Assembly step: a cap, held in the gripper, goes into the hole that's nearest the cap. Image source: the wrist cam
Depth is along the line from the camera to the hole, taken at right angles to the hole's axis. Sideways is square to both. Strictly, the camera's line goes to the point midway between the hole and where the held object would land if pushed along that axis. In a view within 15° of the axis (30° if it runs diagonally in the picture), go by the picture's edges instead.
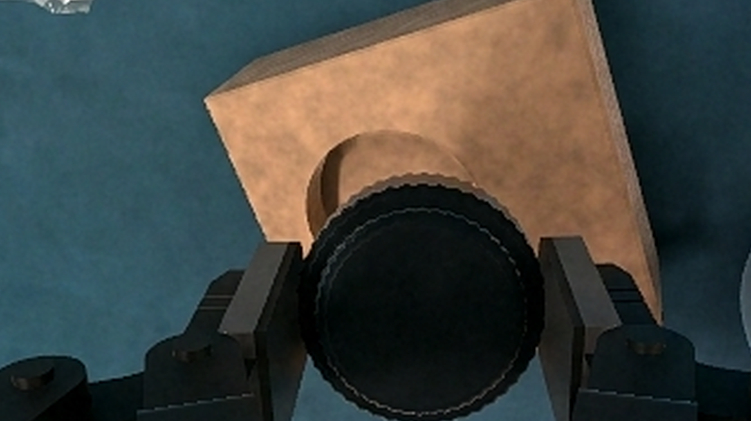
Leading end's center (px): [422, 286]
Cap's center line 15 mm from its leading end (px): [422, 309]
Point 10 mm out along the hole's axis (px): [383, 235]
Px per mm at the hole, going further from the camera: 3.8
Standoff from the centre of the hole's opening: 49 mm
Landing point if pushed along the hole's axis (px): [462, 182]
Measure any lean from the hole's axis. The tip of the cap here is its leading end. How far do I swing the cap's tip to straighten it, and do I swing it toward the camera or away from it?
18°, toward the camera
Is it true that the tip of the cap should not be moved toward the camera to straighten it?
No
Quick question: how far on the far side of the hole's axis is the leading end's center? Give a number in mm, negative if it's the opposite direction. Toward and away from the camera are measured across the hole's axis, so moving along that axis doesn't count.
-15
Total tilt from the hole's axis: 18°
